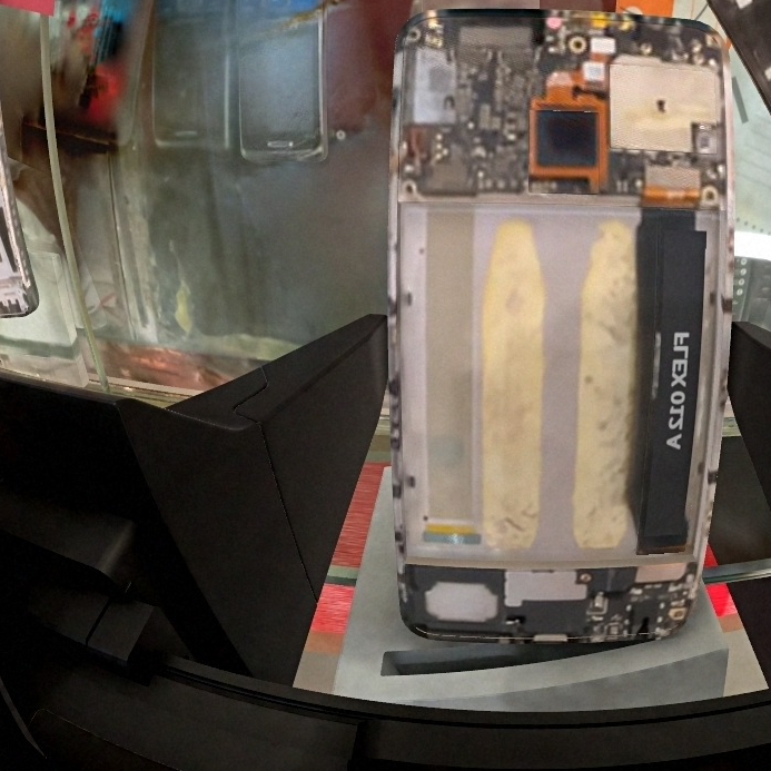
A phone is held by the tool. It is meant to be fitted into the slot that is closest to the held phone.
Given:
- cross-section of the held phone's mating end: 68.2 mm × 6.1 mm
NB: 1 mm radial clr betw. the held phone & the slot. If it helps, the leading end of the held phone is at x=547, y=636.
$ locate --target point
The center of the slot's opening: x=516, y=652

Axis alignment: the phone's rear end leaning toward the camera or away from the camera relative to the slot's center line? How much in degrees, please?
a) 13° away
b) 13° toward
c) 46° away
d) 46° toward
a

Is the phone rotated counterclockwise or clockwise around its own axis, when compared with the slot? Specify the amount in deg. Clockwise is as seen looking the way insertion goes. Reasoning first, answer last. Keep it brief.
Across its leading end, its midline runs from x=418, y=632 to x=672, y=629
Matched to the slot, that would run from x=417, y=633 to x=672, y=628
So it's rolled about 1° clockwise
=> clockwise, 1°

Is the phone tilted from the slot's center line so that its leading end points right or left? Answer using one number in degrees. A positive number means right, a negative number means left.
-16

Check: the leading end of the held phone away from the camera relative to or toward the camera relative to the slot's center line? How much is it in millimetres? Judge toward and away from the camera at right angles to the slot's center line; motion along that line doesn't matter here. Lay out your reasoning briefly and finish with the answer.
Leading end at x=547, y=636, slot at x=516, y=652
Gap along the axis ≈ 6.4 mm
Pushed straight in, it lands at x=551, y=649
Its miss has a component of 8.2 px toward the camera
Scale that way ≈ 3.18 px/mm
Offset = 8.2 / 3.18 = 2.6 mm
=> toward, 2.6 mm

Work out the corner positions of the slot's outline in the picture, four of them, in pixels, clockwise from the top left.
x=383, y=651, x=654, y=613, x=661, y=638, x=380, y=676

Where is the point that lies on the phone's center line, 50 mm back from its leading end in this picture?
x=555, y=448

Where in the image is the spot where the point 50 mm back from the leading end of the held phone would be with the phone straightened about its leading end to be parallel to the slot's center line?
x=501, y=490
